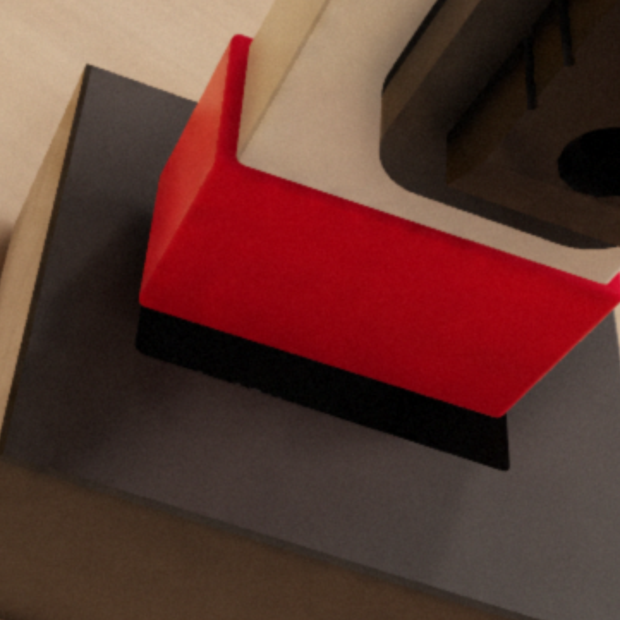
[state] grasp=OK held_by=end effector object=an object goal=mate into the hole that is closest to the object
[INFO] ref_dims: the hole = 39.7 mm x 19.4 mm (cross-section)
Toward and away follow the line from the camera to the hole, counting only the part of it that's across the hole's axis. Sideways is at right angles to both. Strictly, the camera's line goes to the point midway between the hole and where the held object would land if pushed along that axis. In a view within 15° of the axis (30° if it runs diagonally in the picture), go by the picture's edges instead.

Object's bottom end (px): (324, 295)
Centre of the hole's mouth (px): (329, 334)
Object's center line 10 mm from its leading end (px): (369, 236)
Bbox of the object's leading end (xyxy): [135, 175, 500, 422]
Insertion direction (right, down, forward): [-0.31, 0.60, 0.74]
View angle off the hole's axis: 44°
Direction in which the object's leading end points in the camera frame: [-0.28, 0.60, 0.75]
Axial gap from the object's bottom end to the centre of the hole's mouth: 4 mm
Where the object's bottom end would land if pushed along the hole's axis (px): (308, 316)
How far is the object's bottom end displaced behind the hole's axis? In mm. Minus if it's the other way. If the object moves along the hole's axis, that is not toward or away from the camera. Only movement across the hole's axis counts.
0
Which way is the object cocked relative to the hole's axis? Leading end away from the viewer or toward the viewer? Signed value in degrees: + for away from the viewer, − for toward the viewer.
1
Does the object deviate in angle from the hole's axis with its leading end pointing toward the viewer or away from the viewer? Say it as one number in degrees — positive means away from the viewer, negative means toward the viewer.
1
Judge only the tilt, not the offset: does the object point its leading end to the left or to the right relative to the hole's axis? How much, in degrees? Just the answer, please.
1° right
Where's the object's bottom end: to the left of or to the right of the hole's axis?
Left
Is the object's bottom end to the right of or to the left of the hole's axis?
Left
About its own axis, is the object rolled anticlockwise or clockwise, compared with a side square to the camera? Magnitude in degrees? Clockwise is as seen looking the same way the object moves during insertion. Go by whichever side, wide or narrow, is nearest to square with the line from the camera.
25° anticlockwise
